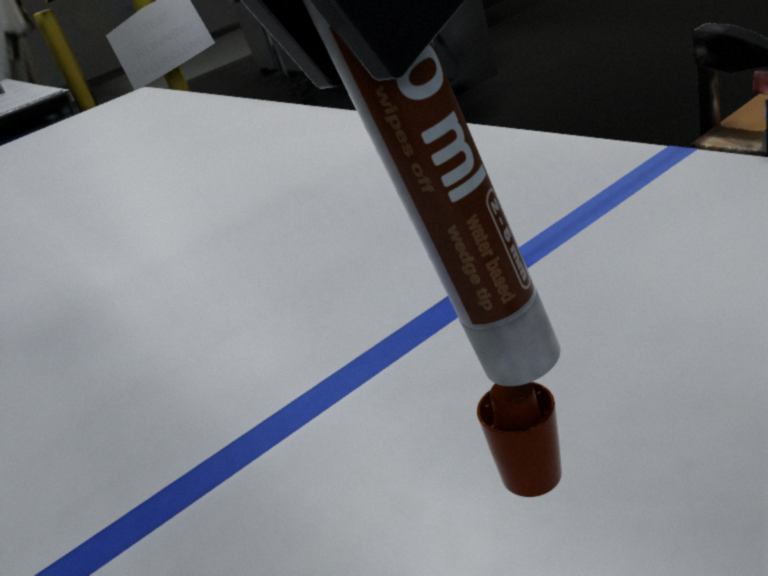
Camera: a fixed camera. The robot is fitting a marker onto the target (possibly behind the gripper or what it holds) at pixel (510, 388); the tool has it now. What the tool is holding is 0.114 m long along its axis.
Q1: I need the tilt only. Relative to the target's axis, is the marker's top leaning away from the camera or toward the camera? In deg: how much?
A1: away, 1°
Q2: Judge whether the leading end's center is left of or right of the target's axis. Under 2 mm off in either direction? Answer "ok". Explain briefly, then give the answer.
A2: Leading end at (522, 359), target at (510, 388)
Gap along the axis ≈ 7.7 mm
Pushed straight on, it lands at (528, 385)
Its miss has a component of 17.7 px right
Scale that way ≈ 4.43 px/mm
Offset = 17.7 / 4.43 = 4.0 mm
So: right
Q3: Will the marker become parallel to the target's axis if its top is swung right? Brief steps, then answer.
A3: Leading end at (522, 359)
50 mm back along its center line: (433, 164)
If it were straight, that would be at (475, 151)
The difference has a component of 43.8 px left
At about 5.34 px/mm, that's 43.8 / 5.34 = 8.2 mm
Its top leans asin(8.2 / 50) = 9° that way, so its leading end points right
So: yes
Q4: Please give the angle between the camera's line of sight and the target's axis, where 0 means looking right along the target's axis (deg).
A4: 50°
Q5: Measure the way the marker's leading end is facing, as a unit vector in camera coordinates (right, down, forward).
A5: [0.43, 0.79, 0.44]
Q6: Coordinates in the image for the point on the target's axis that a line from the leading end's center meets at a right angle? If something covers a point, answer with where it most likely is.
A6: (504, 362)
